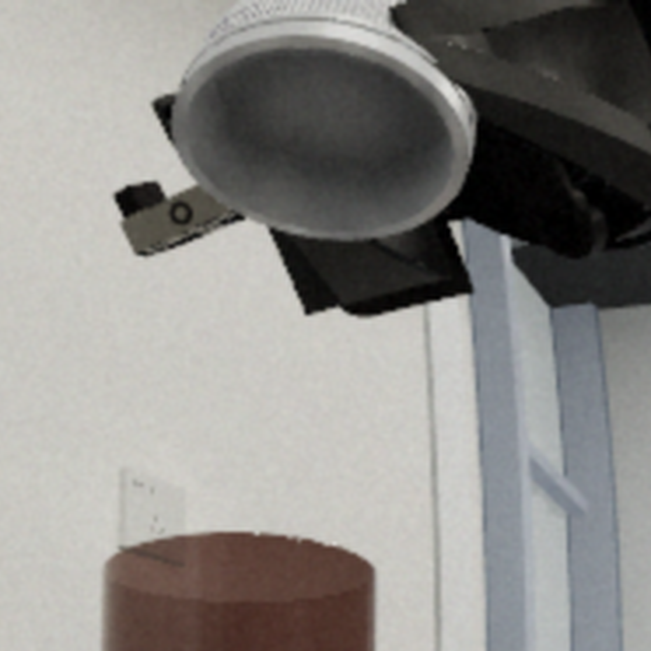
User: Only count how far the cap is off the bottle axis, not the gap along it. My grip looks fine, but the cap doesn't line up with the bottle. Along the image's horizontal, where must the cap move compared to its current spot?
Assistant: To the left of it.
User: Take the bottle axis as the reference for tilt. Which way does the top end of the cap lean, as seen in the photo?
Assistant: Right
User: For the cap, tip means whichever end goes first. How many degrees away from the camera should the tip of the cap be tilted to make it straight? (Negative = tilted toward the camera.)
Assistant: 11.1°
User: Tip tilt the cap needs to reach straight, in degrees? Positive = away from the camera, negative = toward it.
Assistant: +11.1°
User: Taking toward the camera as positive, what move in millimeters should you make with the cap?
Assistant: -2.3 mm
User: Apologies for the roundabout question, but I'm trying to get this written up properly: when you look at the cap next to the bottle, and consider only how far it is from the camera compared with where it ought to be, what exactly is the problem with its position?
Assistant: It's too close to the camera
